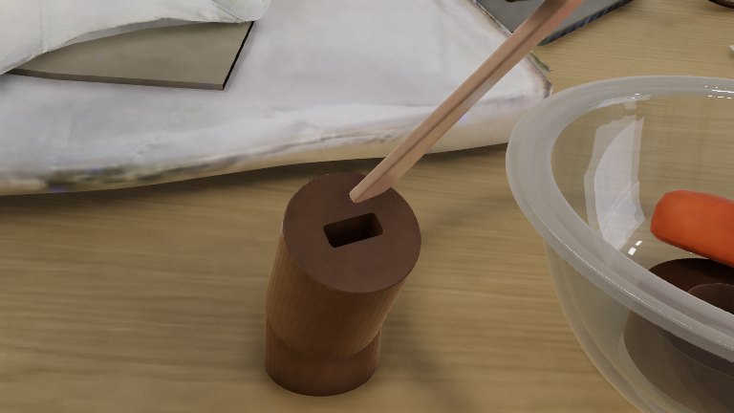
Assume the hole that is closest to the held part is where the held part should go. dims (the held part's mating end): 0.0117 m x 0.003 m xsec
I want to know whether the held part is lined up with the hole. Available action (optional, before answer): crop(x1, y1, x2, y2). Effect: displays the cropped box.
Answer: crop(210, 100, 460, 350)
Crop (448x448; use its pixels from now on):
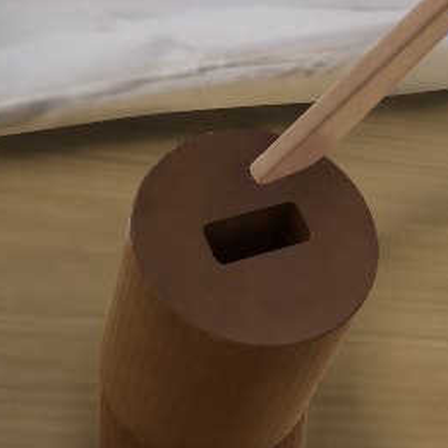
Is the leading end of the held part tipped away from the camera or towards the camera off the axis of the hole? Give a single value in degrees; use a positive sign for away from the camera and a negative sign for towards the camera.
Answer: +2
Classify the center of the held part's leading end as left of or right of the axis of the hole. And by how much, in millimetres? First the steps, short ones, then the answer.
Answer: Leading end at (278,169), hole at (257,232)
Gap along the axis ≈ 16.9 mm
Pushed straight in, it lands at (255,228)
Its miss has a component of 3.1 px left
Scale that way ≈ 6.55 px/mm
Offset = 3.1 / 6.55 = 0.5 mm
So: Left, 0.5 mm
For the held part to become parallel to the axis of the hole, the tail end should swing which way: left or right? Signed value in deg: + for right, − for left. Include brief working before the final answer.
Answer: Leading end at (278,169)
30 mm back along its center line: (377,72)
If it were straight, that would be at (328,41)
The difference has a component of 57.7 px right
At about 7.93 px/mm, that's 57.7 / 7.93 = 7.3 mm
Its tail end leans asin(7.3 / 30) = 14° that way, so its leading end points left
So: -14
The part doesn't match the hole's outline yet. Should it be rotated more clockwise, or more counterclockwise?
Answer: It should be rotated more clockwise.
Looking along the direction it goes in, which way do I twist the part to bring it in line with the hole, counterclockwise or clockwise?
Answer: Twist it 9° clockwise.
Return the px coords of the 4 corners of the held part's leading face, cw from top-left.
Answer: (243,171), (302,148), (312,166), (253,189)
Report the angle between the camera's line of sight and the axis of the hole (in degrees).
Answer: 33°
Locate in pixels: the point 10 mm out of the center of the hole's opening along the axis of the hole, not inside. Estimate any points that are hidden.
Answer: (270,198)
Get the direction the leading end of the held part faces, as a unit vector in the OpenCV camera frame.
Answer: [-0.42, 0.39, 0.82]
